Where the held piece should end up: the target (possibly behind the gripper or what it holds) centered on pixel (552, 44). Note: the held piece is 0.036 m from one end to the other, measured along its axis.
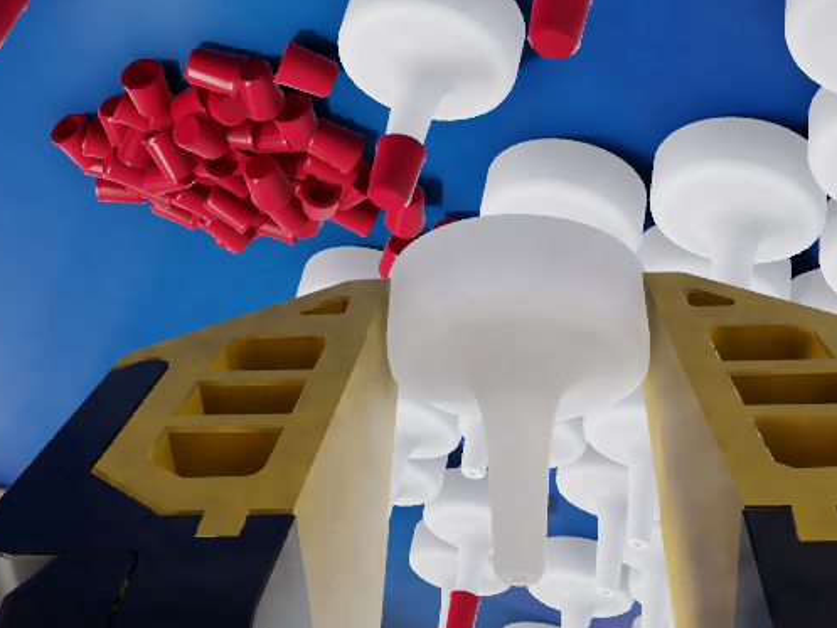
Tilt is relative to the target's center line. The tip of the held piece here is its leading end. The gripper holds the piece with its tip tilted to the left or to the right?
The tip is tilted to the left.
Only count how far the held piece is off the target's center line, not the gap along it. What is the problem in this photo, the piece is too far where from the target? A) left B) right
B
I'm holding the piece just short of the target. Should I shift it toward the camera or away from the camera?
I should shift it toward the camera.
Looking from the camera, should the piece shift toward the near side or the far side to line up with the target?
Near side
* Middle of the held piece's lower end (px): (517, 284)
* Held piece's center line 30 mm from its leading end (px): (519, 523)
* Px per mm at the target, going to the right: 7.4
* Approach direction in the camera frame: [0.20, -0.73, 0.65]
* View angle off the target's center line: 49.2°
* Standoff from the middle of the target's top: 32.9 mm
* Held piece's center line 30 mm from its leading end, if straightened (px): (473, 517)
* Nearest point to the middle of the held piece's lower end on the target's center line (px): (512, 248)
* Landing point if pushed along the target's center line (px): (556, 83)
